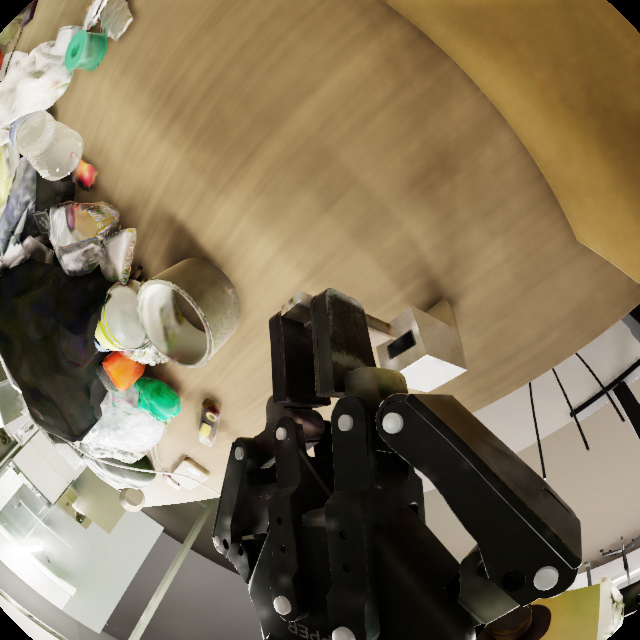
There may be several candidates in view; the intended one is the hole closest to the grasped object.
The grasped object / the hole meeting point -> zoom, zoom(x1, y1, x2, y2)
zoom(240, 220, 450, 430)
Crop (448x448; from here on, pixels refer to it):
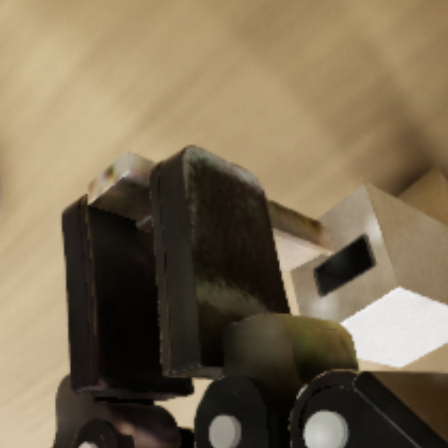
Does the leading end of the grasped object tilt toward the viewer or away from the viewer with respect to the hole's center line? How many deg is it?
7.0 degrees away
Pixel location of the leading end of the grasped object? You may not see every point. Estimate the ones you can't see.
(304, 252)
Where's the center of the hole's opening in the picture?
(343, 267)
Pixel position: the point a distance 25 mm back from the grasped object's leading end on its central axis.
(226, 222)
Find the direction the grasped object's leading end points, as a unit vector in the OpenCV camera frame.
[0.75, 0.27, 0.60]
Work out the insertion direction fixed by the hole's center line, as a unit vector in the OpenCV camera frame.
[0.81, 0.30, 0.50]
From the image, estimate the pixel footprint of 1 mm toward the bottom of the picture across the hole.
4.3
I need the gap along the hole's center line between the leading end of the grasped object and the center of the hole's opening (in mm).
13.4
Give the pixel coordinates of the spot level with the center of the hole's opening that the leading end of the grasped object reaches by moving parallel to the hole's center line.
(343, 267)
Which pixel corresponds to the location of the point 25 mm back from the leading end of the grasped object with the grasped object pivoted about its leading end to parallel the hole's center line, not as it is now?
(217, 219)
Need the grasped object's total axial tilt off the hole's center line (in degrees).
7.0
